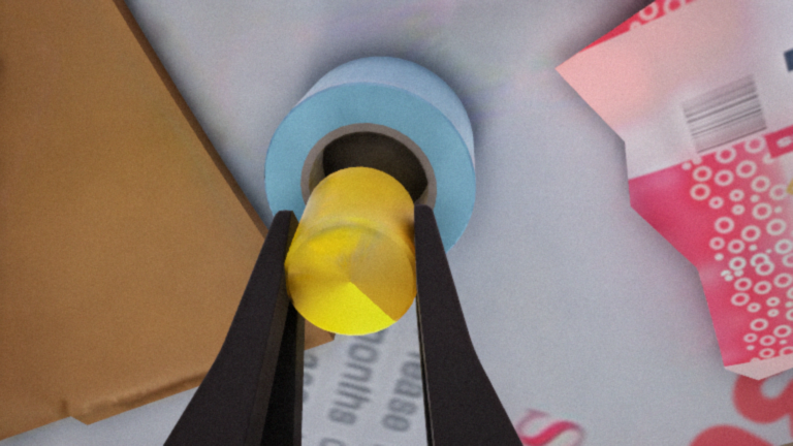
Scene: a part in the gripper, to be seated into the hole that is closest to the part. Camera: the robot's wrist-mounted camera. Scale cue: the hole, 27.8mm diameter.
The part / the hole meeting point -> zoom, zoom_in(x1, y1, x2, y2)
zoom_in(260, 90, 530, 360)
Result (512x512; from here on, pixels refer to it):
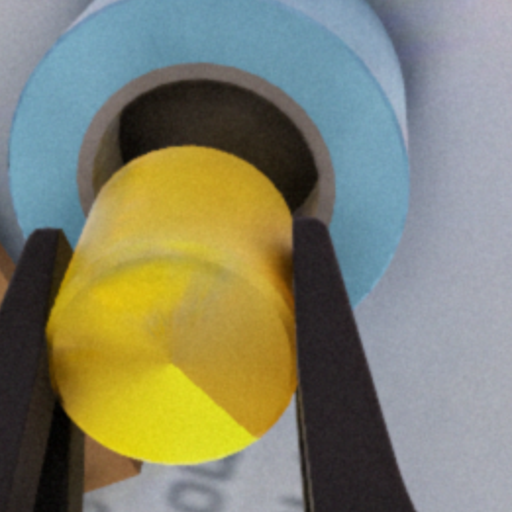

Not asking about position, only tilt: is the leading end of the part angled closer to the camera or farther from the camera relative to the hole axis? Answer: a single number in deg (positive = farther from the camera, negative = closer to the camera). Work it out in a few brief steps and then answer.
If it were straight, the part would be seen about 28° from end-on
It's seen about 24° from end-on
Its back end leans 28 - 24 = 4° closer to the camera, so its leading end points farther from the camera
Final answer: 4

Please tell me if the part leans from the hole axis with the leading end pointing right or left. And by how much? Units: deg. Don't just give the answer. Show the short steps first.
Leading end at (191, 245)
20 mm back along its center line: (178, 321)
If it were straight, that would be at (163, 326)
The difference has a component of 12.9 px right
At about 9.38 px/mm, that's 12.9 / 9.38 = 1.4 mm
Its back end leans asin(1.4 / 20) = 4° that way, so its leading end points left
Final answer: Left, 4 degrees

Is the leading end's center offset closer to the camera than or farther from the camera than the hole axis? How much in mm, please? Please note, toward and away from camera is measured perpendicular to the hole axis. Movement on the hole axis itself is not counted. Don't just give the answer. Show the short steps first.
Leading end at (191, 245), hole at (205, 188)
Gap along the axis ≈ 2.6 mm
Pushed straight in, it lands at (194, 236)
Its miss has a component of 48.6 px farther from the camera
Scale that way ≈ 7.27 px/mm
Offset = 48.6 / 7.27 = 6.7 mm
Final answer: Farther, 6.7 mm

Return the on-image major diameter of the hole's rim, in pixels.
229 px

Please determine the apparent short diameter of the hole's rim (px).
206 px

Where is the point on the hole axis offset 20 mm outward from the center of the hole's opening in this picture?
(178, 262)

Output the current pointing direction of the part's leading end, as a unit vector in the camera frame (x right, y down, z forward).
[0.01, -0.41, 0.91]
